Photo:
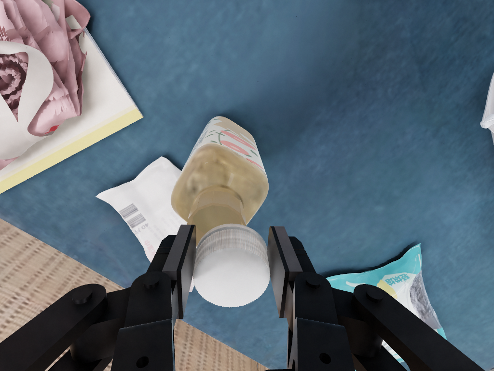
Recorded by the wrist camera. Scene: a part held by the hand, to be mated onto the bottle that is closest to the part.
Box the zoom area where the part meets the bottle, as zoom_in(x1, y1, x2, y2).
zoom_in(160, 150, 340, 330)
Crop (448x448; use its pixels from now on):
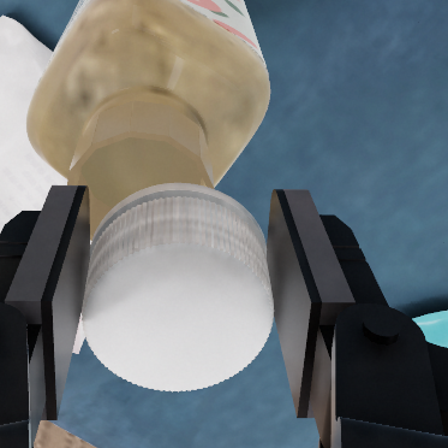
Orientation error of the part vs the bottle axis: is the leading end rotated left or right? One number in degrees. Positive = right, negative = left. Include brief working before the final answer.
Leading end at (178, 259)
10 mm back along its center line: (178, 290)
If it were straight, that would be at (178, 291)
The difference has a component of 0.1 px right
At about 5.02 px/mm, that's 0.1 / 5.02 = 0.0 mm
Its back end leans asin(0.0 / 10) = 0° that way
Final answer: 0
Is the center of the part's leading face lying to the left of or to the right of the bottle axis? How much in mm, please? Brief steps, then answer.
Leading end at (178, 259), bottle at (139, 197)
Gap along the axis ≈ 7.5 mm
Pushed straight on, it lands at (178, 238)
Its miss has a component of 40.4 px right
Scale that way ≈ 4.53 px/mm
Offset = 40.4 / 4.53 = 8.9 mm
Final answer: right, 8.9 mm
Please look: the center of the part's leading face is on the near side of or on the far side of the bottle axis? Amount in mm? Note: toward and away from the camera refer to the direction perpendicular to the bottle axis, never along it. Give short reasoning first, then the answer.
Leading end at (178, 259), bottle at (139, 197)
Gap along the axis ≈ 7.5 mm
Pushed straight on, it lands at (178, 238)
Its miss has a component of 39.4 px to the far side
Scale that way ≈ 3.8 px/mm
Offset = 39.4 / 3.8 = 10.4 mm
Final answer: far side, 10.4 mm
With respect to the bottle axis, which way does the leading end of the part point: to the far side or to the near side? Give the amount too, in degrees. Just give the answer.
far side, 1 degree
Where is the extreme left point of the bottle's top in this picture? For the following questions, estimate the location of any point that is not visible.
(64, 195)
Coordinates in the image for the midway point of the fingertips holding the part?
(179, 244)
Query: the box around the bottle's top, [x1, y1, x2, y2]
[65, 131, 213, 257]
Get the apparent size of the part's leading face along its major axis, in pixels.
177 px
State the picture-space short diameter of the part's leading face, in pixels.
146 px
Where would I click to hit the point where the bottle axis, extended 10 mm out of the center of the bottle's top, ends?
(137, 224)
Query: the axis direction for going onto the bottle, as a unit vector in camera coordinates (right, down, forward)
[-0.06, -0.39, 0.92]
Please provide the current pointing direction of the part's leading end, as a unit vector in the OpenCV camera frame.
[-0.06, -0.37, 0.93]
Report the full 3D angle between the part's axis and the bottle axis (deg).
1 degree
